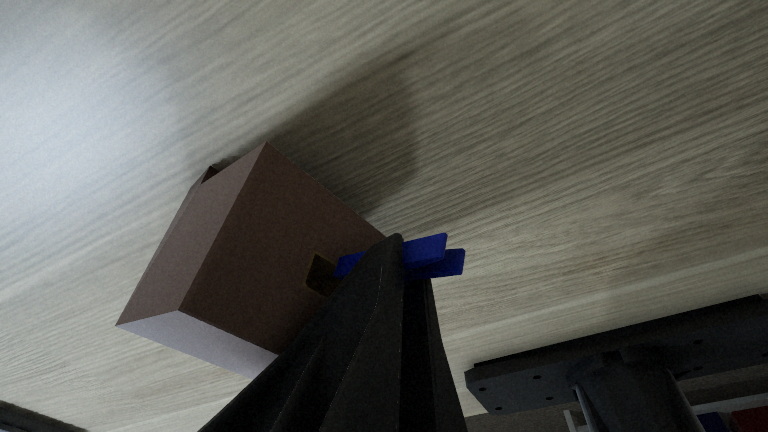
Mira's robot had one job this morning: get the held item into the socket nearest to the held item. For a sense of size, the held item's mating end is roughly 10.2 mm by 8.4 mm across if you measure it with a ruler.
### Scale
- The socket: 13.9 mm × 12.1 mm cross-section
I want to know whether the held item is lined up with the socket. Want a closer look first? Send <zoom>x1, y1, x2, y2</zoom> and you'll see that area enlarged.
<zoom>250, 210, 410, 370</zoom>
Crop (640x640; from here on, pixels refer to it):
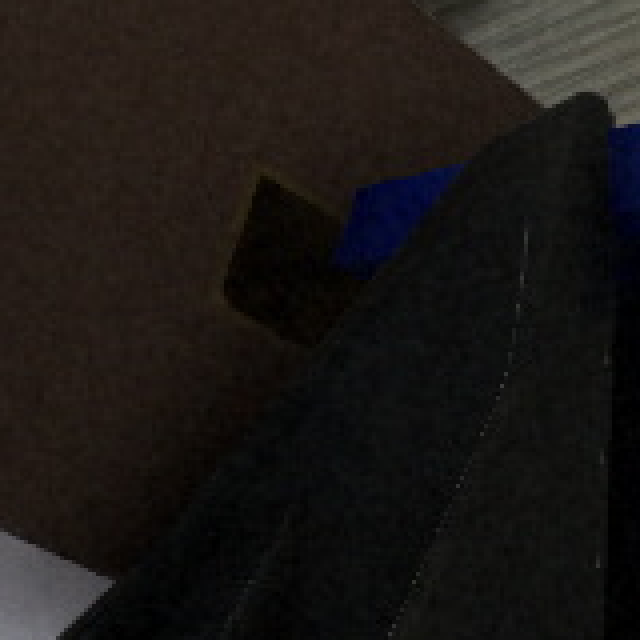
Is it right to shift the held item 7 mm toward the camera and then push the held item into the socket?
Not yet. Tilt the held item's rear end 2.3° up in the image, pivoting on its leading end. Then make that move, and guide it straight in.
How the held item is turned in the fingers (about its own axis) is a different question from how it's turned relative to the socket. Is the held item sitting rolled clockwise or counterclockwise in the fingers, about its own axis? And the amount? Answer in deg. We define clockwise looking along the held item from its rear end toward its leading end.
Counterclockwise, 1.3°
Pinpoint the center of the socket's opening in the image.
x=302, y=271
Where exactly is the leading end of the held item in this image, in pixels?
x=380, y=251
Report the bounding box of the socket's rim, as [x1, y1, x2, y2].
[218, 170, 377, 371]
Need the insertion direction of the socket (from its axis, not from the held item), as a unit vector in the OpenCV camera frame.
[-0.74, 0.25, 0.62]
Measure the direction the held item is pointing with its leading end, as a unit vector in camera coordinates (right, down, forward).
[-0.73, 0.21, 0.65]
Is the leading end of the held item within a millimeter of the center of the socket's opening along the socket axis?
No
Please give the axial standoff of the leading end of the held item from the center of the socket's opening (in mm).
3 mm
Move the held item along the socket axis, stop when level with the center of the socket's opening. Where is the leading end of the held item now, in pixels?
x=357, y=256
